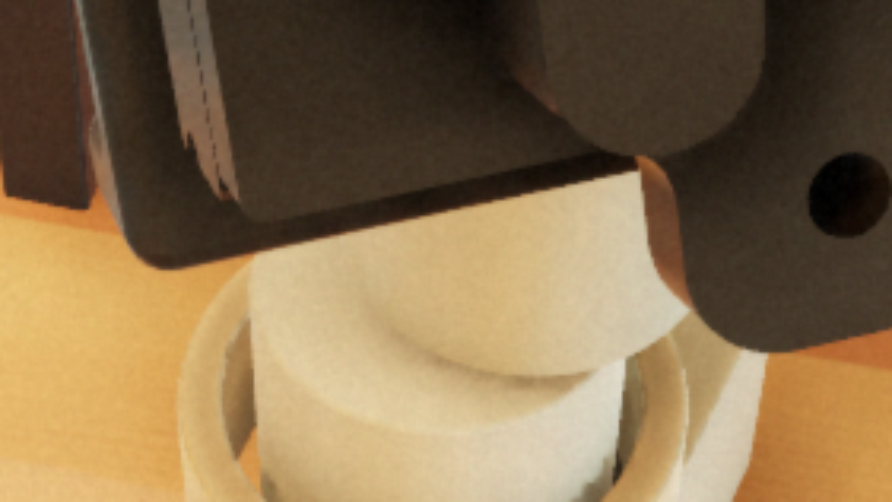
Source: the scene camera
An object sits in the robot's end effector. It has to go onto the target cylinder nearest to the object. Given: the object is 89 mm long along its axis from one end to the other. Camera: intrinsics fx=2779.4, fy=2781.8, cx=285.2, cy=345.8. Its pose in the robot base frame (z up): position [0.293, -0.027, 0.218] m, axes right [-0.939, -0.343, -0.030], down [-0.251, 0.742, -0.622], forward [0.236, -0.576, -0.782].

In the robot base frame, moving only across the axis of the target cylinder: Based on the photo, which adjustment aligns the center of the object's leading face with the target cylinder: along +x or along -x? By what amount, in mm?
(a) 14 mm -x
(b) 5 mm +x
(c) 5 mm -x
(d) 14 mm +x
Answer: b
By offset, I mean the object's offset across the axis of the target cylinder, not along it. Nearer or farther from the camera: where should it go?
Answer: nearer
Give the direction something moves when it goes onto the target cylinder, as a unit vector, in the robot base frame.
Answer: [0.00, 0.00, -1.00]
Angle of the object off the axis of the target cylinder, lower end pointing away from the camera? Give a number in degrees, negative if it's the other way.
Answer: 4.6
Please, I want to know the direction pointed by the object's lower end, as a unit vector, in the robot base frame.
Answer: [0.04, -0.07, -1.00]
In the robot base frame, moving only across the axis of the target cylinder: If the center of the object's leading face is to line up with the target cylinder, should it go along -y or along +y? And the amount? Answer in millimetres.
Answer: +y, 6 mm
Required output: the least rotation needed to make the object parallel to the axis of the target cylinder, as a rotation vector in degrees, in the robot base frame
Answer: [4, 3, 0]
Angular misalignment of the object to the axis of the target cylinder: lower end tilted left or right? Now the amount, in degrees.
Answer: left, 1.3°
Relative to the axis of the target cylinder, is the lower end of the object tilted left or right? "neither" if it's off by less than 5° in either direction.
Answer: neither
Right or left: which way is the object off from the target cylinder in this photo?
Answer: It's off to the right.
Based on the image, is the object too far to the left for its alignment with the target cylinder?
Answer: No
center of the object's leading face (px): (527, 219)
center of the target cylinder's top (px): (440, 277)
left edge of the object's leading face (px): (336, 209)
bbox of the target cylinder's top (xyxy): [248, 136, 633, 431]
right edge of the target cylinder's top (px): (634, 285)
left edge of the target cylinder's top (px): (247, 270)
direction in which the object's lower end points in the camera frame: [0.01, 0.56, 0.83]
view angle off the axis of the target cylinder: 39.9°
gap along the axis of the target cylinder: 2 mm
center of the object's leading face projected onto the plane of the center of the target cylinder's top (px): (526, 240)
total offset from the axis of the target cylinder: 8 mm
